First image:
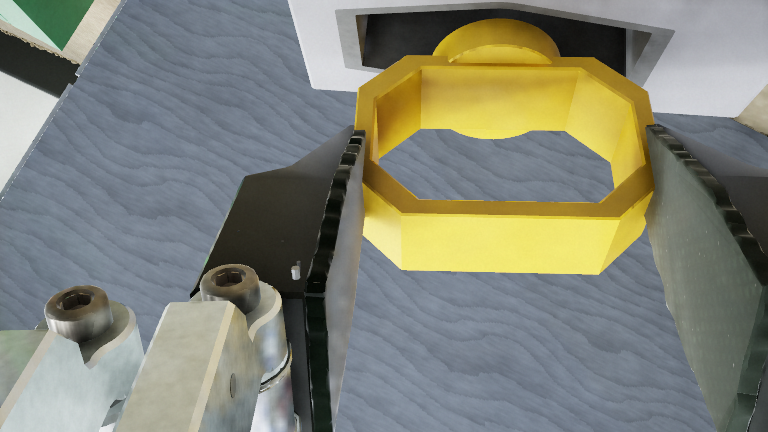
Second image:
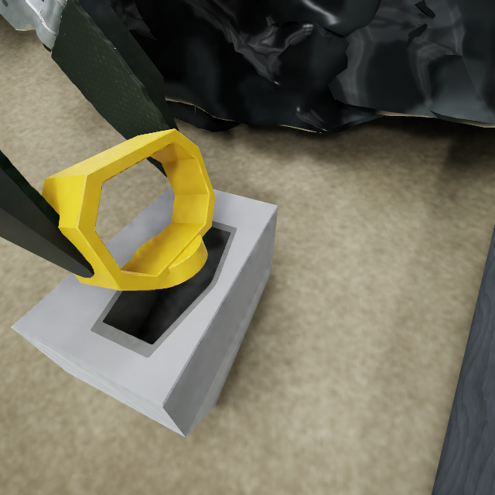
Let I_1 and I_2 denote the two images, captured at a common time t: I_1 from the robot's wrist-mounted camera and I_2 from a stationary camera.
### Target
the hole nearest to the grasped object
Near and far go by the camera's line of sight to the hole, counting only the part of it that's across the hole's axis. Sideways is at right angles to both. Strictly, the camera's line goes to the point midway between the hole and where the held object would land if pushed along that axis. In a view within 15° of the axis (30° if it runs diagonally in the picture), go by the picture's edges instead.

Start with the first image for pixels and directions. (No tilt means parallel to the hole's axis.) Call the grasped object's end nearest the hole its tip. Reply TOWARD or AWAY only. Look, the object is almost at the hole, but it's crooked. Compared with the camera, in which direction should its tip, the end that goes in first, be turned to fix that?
TOWARD

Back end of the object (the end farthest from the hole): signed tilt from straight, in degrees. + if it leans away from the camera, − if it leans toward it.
-17°

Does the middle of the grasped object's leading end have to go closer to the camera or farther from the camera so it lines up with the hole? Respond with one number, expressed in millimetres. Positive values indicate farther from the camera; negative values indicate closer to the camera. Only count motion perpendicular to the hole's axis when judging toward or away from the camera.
0

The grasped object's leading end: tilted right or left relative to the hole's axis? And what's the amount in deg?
left, 5°

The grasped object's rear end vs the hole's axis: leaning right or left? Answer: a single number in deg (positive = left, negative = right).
-5

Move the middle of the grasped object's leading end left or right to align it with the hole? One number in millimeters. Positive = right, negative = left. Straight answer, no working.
0
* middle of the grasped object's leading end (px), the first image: (494, 68)
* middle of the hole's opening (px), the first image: (496, 50)
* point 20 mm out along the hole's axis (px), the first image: (491, 150)
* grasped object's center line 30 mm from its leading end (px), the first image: (501, 199)
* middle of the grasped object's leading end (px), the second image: (174, 264)
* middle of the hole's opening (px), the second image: (176, 270)
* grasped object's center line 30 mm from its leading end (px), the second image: (132, 183)
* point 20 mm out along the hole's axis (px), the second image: (164, 227)
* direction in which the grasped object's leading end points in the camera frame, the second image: [0.24, 0.80, 0.56]
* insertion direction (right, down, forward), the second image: [-0.01, 0.70, 0.71]
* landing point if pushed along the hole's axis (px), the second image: (176, 271)
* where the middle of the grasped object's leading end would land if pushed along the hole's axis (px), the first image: (495, 51)
